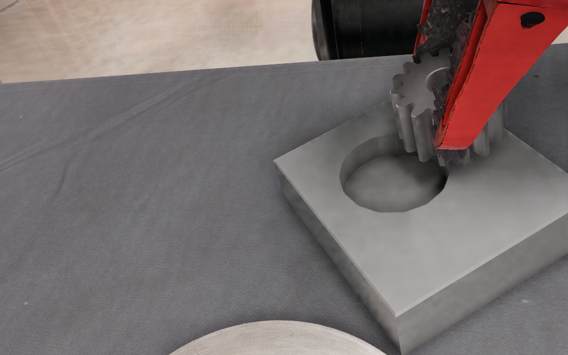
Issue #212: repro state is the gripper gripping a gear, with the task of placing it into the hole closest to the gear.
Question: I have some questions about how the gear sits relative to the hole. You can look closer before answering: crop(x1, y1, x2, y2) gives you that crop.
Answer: crop(238, 0, 568, 330)
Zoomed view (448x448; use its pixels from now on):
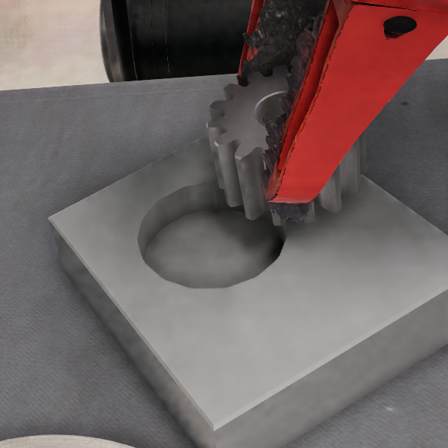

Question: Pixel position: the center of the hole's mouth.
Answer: x=210, y=232

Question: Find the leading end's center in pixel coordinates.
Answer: x=290, y=173

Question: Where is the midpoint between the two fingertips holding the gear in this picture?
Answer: x=273, y=150

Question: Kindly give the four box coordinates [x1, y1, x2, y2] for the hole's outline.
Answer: [137, 181, 285, 288]

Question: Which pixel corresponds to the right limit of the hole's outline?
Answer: x=286, y=227

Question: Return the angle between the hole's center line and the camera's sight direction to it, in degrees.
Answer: 44

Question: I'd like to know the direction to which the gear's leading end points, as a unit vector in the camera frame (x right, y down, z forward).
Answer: [0.30, 0.64, 0.71]

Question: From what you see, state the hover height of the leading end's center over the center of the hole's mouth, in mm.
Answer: 5.4

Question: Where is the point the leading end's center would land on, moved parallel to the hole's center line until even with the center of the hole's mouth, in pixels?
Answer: x=290, y=186

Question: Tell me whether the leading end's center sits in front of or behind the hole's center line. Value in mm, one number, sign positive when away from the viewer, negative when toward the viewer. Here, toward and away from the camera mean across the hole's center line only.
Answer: 17.2

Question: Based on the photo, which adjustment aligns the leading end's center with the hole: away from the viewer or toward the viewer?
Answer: Toward

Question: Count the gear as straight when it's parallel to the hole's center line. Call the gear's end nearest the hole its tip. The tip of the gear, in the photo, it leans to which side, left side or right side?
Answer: right

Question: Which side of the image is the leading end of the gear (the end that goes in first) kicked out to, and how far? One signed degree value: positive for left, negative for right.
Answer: -5°

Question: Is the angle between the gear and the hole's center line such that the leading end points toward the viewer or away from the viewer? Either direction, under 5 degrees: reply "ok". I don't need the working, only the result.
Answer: ok
